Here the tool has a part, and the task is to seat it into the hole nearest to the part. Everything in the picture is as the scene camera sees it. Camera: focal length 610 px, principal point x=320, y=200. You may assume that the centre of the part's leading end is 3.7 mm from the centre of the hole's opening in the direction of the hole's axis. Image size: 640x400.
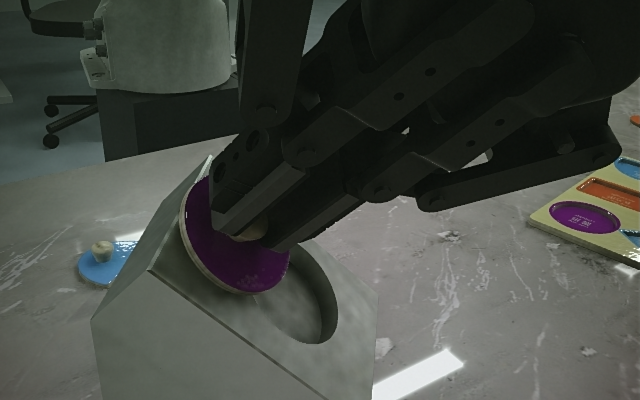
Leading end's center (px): x=234, y=234
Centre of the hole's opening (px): x=293, y=286
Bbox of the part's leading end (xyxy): [178, 177, 283, 295]
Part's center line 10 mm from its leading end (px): x=253, y=222
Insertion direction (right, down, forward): [-0.68, 0.55, 0.48]
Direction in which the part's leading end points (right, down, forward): [-0.68, 0.43, 0.59]
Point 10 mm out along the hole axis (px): x=313, y=272
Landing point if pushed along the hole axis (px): x=227, y=240
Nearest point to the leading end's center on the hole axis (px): x=300, y=281
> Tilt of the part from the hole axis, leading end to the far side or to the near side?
Far side
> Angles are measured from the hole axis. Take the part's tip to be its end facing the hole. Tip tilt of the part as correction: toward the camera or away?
As correction, the tip should be tilted 8° toward the camera.
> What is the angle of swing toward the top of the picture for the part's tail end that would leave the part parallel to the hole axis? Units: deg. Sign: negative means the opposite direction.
5
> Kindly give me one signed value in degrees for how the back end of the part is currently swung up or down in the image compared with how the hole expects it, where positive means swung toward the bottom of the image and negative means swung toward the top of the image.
+5°
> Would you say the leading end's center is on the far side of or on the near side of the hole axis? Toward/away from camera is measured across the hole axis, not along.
Near side
